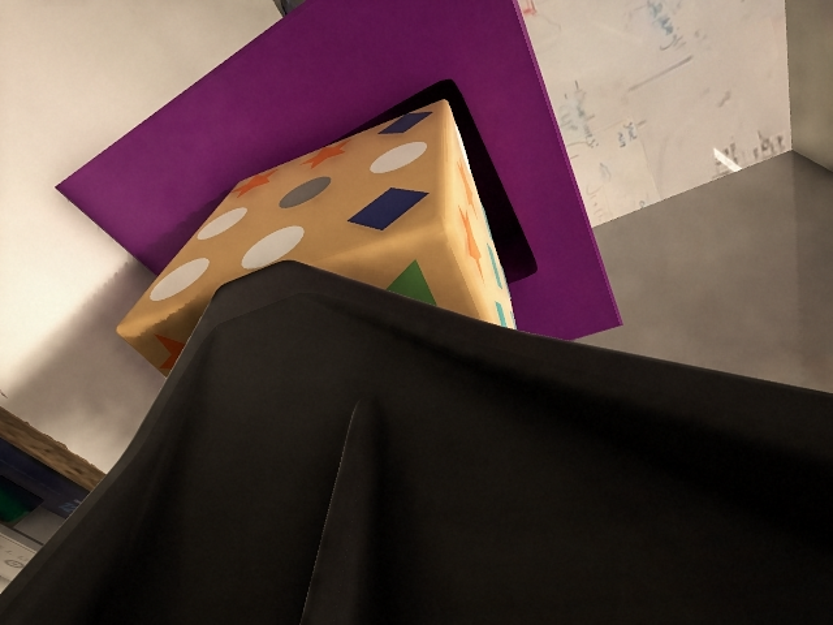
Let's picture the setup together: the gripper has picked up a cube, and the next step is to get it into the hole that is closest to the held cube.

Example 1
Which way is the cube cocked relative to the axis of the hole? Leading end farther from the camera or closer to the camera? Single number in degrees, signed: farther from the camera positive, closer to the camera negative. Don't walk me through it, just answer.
2
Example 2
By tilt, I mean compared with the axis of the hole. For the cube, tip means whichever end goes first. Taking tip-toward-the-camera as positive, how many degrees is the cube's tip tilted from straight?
-2 degrees
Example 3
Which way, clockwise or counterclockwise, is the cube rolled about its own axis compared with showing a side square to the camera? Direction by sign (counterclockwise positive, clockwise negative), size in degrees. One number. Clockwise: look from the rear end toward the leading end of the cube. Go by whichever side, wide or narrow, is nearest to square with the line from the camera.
33
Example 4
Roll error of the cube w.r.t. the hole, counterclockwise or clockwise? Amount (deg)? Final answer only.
clockwise, 7 deg
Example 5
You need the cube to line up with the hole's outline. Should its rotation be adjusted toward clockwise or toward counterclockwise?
It should be adjusted toward counterclockwise.
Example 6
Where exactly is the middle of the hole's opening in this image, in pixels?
[402, 233]
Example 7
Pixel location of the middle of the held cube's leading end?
[382, 237]
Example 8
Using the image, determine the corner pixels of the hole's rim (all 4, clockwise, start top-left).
[248, 189], [452, 72], [541, 272], [370, 334]
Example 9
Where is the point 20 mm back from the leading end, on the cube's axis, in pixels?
[375, 279]
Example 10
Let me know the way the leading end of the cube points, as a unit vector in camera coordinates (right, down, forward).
[0.03, -0.65, 0.76]
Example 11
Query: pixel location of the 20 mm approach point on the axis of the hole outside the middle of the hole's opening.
[395, 275]
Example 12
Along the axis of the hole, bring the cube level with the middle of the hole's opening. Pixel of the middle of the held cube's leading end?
[384, 232]
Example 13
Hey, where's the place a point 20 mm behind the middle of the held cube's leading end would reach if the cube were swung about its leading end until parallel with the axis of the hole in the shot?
[373, 281]
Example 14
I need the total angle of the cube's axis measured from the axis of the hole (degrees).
2 deg
